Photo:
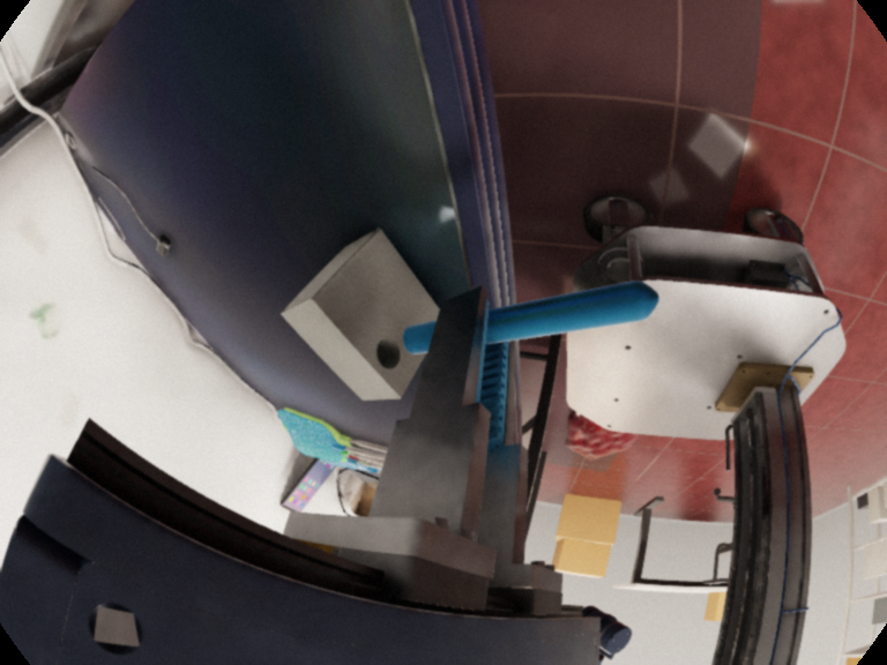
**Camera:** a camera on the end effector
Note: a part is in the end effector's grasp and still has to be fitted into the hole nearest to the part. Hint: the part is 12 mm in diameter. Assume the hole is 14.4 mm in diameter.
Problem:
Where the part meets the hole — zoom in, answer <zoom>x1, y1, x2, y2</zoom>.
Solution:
<zoom>340, 290, 460, 410</zoom>
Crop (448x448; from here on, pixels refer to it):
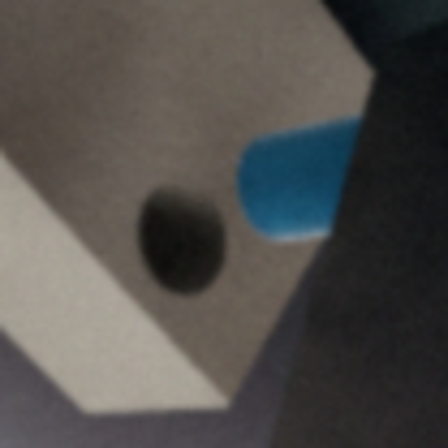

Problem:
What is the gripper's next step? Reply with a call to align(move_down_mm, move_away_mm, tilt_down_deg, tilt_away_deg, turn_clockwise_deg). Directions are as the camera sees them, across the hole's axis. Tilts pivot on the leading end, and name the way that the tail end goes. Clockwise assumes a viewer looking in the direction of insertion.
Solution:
align(3.7, 4.4, -1, -2, 0)

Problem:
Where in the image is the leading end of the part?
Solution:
(272, 187)

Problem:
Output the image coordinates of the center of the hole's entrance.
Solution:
(183, 237)

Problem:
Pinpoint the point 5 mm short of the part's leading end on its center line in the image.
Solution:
(306, 181)

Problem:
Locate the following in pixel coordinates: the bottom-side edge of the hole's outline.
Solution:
(194, 295)

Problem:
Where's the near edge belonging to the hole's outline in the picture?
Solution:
(139, 246)

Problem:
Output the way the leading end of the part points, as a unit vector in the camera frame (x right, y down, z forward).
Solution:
[-0.78, 0.14, 0.61]

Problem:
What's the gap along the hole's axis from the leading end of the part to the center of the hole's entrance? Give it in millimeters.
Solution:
21 mm

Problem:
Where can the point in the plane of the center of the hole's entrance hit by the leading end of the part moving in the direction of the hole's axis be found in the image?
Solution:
(150, 212)
